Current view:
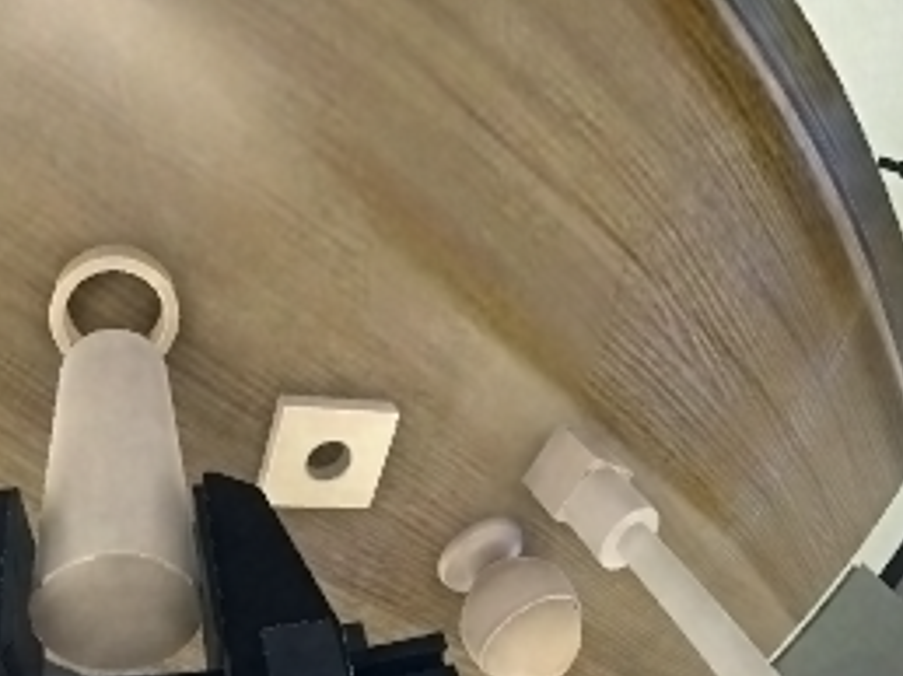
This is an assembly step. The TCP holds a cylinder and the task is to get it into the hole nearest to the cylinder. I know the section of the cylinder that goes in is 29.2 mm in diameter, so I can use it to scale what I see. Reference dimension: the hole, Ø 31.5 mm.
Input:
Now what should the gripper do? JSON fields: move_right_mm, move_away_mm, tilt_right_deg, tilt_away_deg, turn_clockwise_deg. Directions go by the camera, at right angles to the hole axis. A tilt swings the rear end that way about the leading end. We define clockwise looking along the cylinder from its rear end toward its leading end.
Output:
{"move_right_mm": 0.1, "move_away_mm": -4.0, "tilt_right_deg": -1, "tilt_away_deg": 0, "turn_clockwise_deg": 0}
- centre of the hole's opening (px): x=114, y=319
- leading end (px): x=113, y=377
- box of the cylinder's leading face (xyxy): [60, 328, 166, 423]
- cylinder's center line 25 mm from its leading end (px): x=114, y=423
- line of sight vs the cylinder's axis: 27°
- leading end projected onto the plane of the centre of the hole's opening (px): x=114, y=331
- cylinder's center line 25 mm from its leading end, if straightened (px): x=112, y=423
